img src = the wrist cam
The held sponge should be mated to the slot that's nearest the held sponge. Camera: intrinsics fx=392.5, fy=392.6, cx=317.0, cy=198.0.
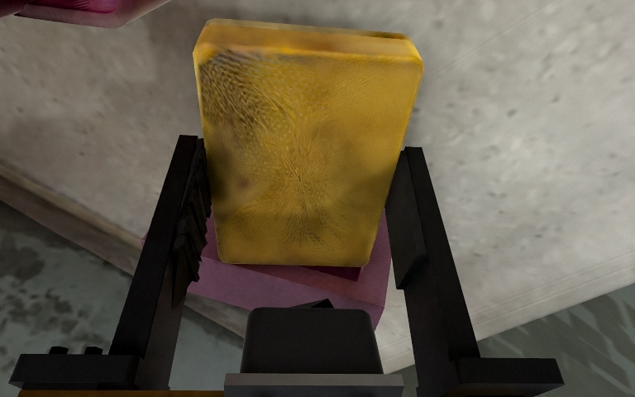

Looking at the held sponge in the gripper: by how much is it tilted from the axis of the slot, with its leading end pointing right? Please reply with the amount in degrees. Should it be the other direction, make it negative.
0.9

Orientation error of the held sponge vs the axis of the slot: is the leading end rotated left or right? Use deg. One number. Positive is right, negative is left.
0.9

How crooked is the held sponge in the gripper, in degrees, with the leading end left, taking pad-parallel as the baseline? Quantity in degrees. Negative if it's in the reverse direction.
0.4

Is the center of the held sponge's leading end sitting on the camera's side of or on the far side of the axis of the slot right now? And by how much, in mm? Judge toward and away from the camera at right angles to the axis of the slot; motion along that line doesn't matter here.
Camera's side, 3.0 mm

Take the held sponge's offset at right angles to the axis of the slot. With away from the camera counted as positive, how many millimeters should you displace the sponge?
3.0 mm

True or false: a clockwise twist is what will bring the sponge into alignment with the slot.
True

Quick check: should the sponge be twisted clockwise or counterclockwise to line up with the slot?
clockwise
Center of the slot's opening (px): (294, 245)
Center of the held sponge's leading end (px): (294, 248)
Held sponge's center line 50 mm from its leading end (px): (300, 172)
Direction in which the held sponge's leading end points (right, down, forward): [-0.09, 0.73, 0.68]
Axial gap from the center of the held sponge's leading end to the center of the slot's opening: 1.3 mm
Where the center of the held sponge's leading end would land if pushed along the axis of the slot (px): (294, 250)
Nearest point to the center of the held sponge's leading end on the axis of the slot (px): (294, 244)
